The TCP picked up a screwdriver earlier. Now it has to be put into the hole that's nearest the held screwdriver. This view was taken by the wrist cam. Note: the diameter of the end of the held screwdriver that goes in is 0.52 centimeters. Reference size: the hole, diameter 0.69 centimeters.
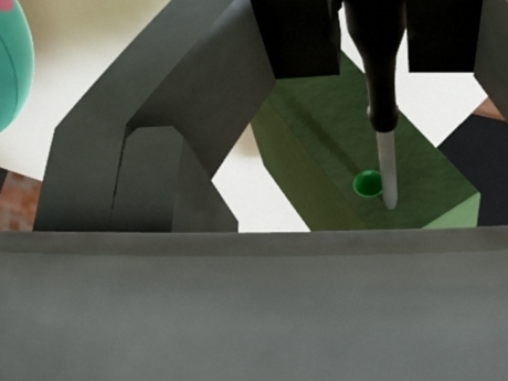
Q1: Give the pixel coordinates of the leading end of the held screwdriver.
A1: (391, 207)
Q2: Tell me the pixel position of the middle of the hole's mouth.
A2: (369, 183)
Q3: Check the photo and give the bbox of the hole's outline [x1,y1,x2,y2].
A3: [354, 171, 384, 195]
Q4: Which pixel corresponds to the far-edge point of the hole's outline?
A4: (368, 171)
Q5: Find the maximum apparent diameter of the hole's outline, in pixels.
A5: 30 px
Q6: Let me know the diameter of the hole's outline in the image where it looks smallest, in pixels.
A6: 24 px
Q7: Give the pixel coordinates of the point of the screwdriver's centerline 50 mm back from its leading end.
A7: (380, 72)
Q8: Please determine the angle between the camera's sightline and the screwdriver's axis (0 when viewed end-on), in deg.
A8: 25.2°
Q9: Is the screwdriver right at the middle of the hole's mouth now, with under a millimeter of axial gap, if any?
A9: yes
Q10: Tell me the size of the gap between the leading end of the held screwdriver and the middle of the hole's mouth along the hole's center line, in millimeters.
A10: 0.1 mm
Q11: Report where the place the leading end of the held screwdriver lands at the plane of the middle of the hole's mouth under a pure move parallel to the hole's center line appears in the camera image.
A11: (391, 207)
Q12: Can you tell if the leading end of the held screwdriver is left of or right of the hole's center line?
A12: right
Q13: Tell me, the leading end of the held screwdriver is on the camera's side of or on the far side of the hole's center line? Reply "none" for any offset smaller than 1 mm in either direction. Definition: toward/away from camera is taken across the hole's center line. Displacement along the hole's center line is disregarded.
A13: camera's side
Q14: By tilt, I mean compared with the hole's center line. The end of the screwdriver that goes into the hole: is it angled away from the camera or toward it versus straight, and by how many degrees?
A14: Away from the camera, 7.7°
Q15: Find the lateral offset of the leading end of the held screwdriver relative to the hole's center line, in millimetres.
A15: 8.4 mm
